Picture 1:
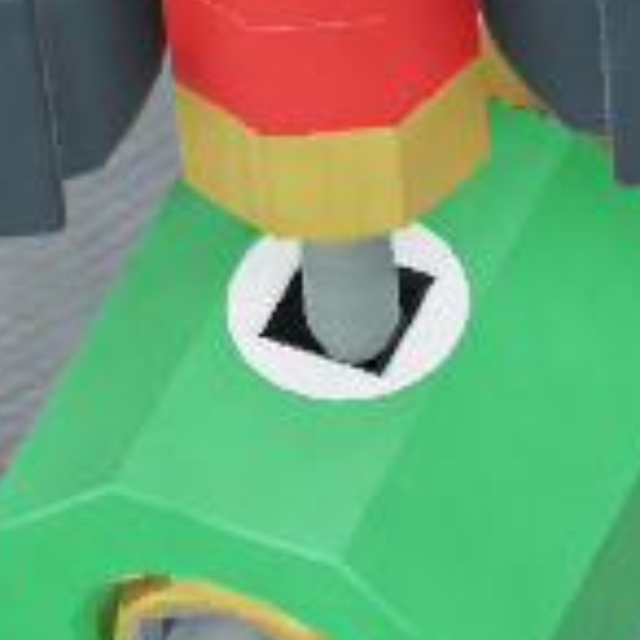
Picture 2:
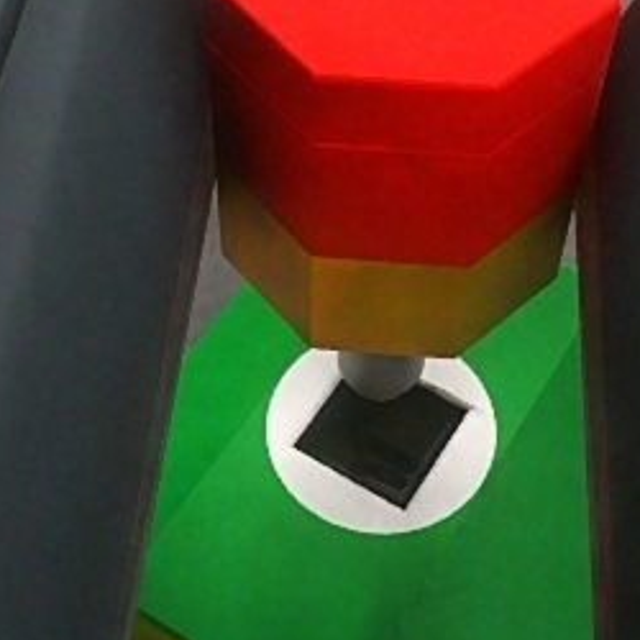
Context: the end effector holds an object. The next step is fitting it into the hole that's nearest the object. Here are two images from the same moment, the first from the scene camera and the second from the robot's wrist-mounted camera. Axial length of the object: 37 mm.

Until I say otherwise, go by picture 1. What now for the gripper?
Tilt the object's tail end 5° towards the camera, pivoting on its lower end. Move the object 3 mm away from the camera. Then push it straight in.
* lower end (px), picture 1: (355, 340)
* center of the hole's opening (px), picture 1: (347, 303)
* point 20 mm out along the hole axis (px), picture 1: (326, 72)
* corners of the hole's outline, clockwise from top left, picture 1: (317, 239), (429, 276), (376, 368), (264, 330)
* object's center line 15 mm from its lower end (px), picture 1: (336, 150)
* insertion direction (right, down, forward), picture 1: [0.06, 0.63, 0.78]
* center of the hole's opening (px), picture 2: (382, 426)
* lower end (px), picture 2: (379, 374)
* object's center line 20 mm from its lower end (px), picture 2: (395, 174)
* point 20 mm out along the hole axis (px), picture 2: (396, 204)
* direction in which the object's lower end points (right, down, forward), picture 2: [-0.04, 0.64, 0.77]
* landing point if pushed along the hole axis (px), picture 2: (379, 380)
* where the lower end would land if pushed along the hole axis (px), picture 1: (356, 347)
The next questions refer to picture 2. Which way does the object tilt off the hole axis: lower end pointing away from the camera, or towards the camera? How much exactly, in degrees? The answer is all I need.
5° away
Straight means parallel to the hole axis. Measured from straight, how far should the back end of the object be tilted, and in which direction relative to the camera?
5°, away from the camera
